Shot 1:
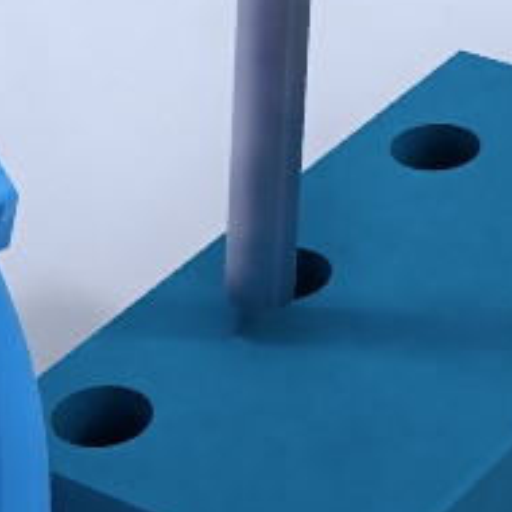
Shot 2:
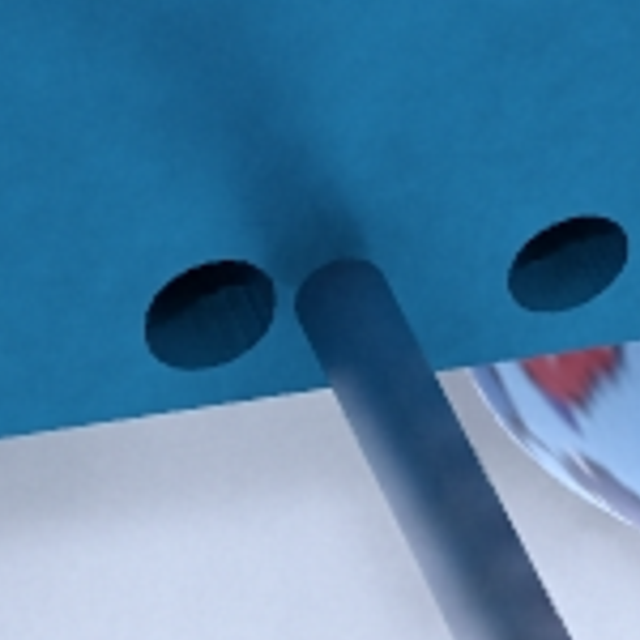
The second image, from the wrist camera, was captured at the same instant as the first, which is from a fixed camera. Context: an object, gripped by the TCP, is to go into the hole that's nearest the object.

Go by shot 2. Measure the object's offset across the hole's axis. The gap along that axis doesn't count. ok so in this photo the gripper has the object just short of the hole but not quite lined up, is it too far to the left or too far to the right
too far to the right
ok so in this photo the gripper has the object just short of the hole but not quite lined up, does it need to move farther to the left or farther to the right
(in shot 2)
farther to the left
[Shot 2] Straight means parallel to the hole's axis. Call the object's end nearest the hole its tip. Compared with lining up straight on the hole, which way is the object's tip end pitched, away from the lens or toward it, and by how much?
Away from the lens, 9.0°
